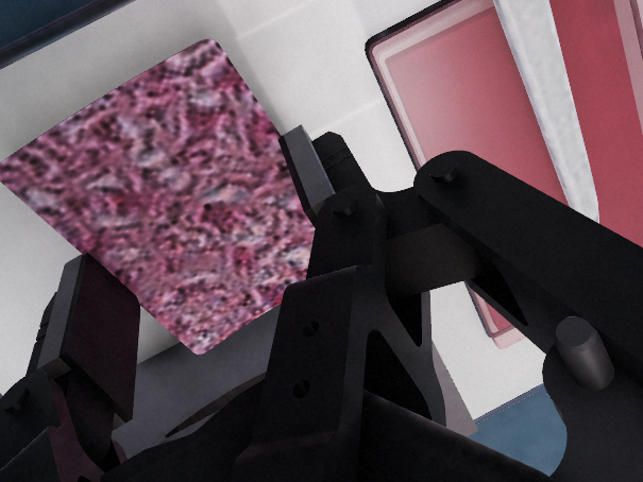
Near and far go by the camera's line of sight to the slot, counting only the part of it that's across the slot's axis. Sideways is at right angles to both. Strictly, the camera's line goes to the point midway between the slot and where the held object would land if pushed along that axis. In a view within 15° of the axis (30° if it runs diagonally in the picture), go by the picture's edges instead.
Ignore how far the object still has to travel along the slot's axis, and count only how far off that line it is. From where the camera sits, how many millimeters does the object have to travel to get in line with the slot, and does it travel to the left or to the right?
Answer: 18.9 mm, to the left
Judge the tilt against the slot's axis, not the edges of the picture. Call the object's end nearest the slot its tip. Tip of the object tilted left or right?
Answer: Right
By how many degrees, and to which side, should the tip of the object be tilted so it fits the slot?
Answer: 6° to the left
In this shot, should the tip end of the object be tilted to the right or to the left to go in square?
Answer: It should be tilted to the left.
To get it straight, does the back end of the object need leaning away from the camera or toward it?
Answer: Away from the camera
